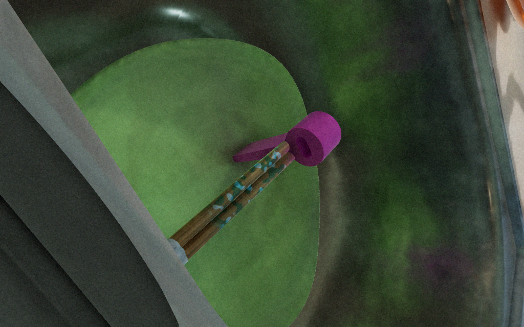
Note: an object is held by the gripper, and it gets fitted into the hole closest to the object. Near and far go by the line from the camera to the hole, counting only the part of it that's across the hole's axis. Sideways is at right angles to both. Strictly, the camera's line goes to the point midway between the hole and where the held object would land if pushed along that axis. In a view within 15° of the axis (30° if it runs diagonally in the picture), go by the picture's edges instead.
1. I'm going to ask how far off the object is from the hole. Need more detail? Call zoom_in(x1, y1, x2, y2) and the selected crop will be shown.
zoom_in(230, 100, 330, 200)
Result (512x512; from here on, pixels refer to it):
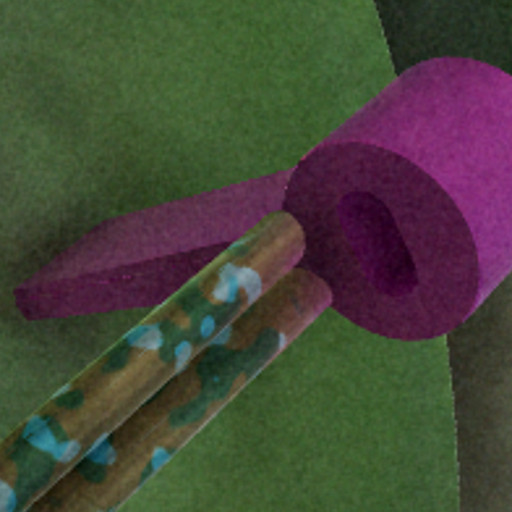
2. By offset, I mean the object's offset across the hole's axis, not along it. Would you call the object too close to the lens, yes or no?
No
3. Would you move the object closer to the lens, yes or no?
Yes
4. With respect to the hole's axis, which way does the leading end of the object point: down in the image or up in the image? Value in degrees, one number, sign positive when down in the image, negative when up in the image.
0
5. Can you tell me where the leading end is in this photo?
(301, 257)
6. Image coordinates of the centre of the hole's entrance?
(377, 244)
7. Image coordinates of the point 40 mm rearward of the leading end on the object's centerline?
(96, 442)
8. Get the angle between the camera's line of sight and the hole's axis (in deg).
44 degrees
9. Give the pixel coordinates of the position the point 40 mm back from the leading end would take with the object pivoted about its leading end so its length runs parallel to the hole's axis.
(97, 444)
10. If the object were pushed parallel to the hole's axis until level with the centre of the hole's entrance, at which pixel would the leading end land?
(334, 227)
